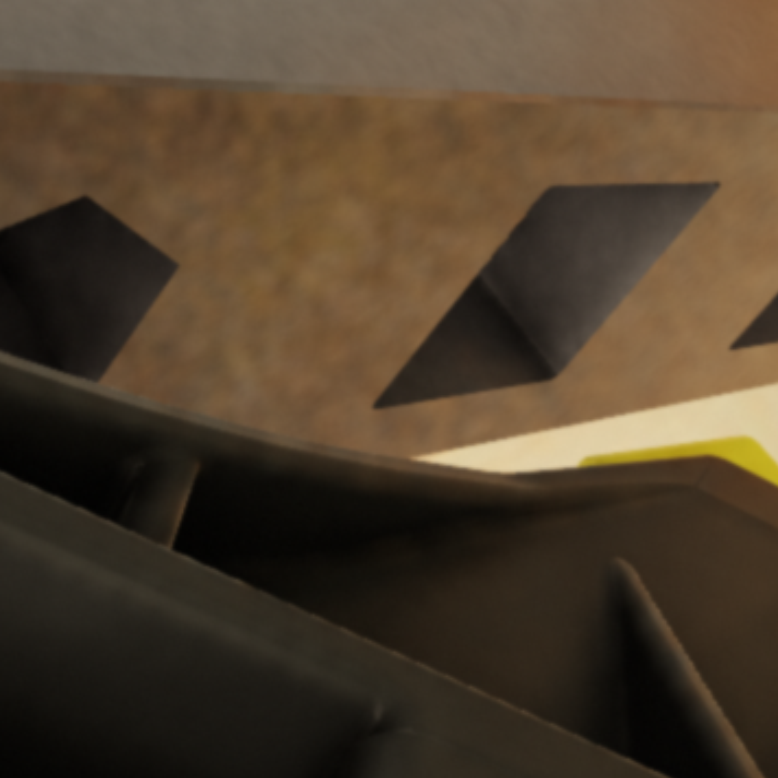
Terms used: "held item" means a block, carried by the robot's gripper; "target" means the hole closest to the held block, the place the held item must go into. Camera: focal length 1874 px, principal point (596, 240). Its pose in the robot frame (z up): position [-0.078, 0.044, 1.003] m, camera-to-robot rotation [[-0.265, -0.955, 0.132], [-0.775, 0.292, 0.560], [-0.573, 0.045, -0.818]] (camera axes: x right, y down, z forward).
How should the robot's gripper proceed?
Tilt the block's tail end 8° to the far side, pivoting on its leading end. Move the block 12.9 mm right and 13.7 mm to the far side. Then guide it straight in.
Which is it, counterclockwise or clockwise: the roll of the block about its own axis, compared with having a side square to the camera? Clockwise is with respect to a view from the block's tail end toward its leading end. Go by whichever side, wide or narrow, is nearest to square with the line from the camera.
counterclockwise
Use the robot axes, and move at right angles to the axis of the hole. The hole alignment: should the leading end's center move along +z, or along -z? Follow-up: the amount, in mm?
-z, 18.5 mm
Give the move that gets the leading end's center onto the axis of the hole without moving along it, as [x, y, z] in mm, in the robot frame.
[1.6, -3.1, -18.5]
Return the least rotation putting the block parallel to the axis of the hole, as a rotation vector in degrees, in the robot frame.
[3, -6, -5]
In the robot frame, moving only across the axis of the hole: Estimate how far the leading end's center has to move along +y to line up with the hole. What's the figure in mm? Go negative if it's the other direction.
-3.1
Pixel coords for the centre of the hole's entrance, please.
(551, 292)
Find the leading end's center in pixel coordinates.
(591, 540)
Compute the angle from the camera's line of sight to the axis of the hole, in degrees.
68°
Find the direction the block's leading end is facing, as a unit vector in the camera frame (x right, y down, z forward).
[-0.57, -0.66, 0.49]
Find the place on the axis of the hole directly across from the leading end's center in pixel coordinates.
(708, 489)
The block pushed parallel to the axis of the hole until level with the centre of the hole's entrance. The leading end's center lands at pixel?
(430, 327)
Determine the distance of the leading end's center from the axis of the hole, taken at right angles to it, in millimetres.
18.8 mm
